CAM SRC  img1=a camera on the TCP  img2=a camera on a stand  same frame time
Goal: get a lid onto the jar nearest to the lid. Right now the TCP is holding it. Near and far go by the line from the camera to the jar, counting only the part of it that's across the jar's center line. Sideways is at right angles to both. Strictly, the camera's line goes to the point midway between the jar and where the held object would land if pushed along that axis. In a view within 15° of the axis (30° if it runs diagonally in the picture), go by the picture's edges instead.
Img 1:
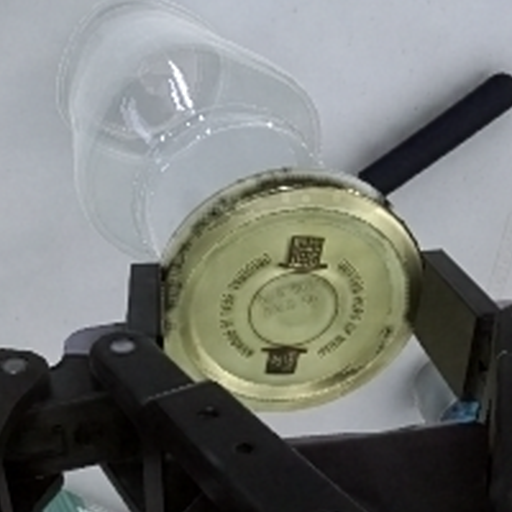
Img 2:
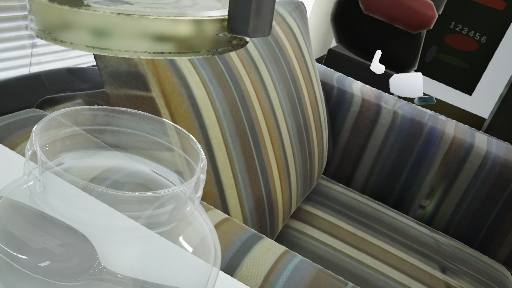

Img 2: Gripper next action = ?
Swing the lid's tail end 10 degrees right and 5 degrees towards the camera, pivoting on its leading end. Then slide it straight on.
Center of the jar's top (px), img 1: (240, 216)
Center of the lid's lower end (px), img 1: (287, 287)
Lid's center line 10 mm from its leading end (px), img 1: (295, 310)
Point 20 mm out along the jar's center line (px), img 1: (263, 248)
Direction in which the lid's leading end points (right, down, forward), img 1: [-0.02, -0.37, 0.93]
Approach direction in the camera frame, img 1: [-0.22, -0.35, 0.91]
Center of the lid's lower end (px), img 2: (144, 31)
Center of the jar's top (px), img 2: (124, 144)
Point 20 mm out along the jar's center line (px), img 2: (134, 92)
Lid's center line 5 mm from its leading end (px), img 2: (144, 14)
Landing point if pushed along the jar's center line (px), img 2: (122, 143)
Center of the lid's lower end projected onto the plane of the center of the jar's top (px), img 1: (237, 216)
